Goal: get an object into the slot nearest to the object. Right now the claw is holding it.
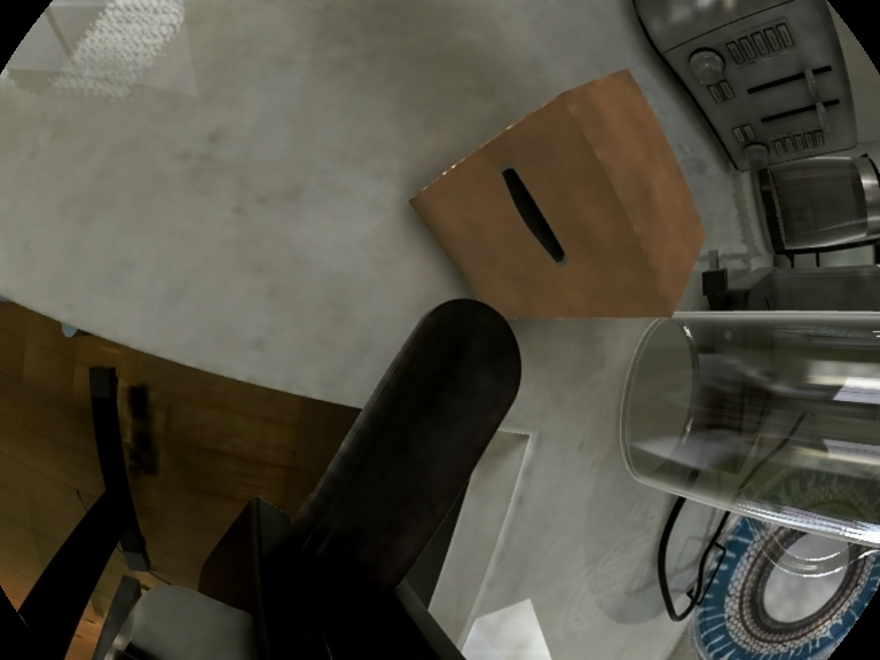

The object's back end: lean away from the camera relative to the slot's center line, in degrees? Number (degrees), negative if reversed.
-2
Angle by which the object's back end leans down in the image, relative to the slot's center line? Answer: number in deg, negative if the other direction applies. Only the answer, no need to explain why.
12
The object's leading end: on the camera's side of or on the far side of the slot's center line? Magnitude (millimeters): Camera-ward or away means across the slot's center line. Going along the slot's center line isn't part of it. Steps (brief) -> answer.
Leading end at (498, 316), slot at (532, 217)
Gap along the axis ≈ 26.6 mm
Pushed straight in, it lands at (566, 245)
Its miss has a component of 5.3 px towards the camera
Scale that way ≈ 2.87 px/mm
Offset = 5.3 / 2.87 = 1.8 mm
So: Camera's side, 1.8 mm
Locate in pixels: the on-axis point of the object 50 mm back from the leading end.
(353, 548)
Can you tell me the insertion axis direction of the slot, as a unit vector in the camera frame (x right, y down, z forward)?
[0.68, -0.64, 0.34]
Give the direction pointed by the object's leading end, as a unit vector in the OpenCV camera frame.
[0.51, -0.77, 0.37]
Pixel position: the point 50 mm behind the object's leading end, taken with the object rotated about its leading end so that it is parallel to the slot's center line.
(303, 506)
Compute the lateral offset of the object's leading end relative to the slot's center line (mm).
10.5 mm
